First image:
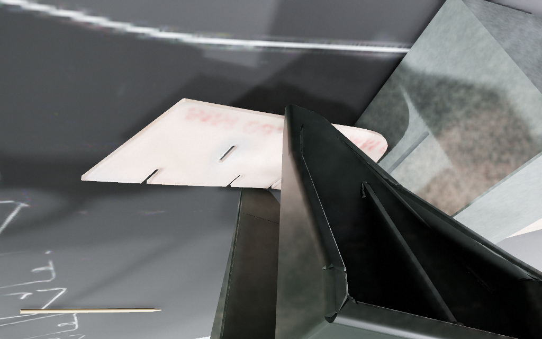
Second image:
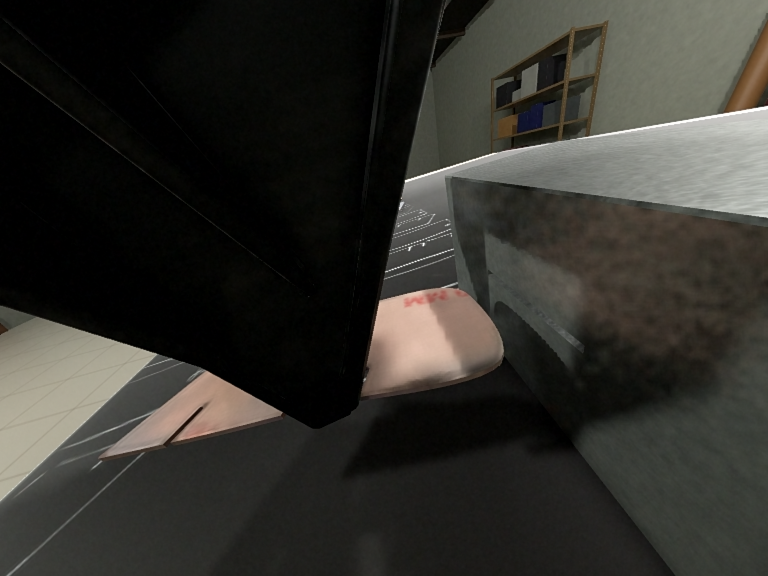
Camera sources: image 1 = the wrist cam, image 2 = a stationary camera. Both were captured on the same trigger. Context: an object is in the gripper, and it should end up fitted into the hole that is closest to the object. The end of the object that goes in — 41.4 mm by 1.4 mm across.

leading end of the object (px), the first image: x=372, y=165
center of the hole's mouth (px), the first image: x=396, y=164
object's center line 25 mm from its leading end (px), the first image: x=319, y=162
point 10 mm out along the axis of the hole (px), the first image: x=377, y=163
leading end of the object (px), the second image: x=483, y=311
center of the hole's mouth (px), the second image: x=523, y=300
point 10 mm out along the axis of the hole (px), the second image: x=491, y=309
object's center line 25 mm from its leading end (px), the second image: x=402, y=334
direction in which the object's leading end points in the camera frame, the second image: [0.96, -0.28, -0.03]
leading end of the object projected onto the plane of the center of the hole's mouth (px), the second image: x=524, y=299
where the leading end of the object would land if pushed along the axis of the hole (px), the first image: x=396, y=166
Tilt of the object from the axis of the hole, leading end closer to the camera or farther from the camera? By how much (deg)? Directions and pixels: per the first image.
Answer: 0°
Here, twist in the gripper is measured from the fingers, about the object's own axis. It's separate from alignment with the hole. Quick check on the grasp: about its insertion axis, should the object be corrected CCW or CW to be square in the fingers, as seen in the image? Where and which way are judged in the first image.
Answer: CCW
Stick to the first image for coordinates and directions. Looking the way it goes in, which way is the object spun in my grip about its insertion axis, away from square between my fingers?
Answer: Clockwise
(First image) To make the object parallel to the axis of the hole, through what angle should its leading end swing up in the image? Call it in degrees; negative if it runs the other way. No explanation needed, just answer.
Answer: 0
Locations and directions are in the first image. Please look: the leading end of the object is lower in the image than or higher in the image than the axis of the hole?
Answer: lower
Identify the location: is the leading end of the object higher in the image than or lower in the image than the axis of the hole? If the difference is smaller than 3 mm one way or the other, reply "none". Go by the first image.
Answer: none
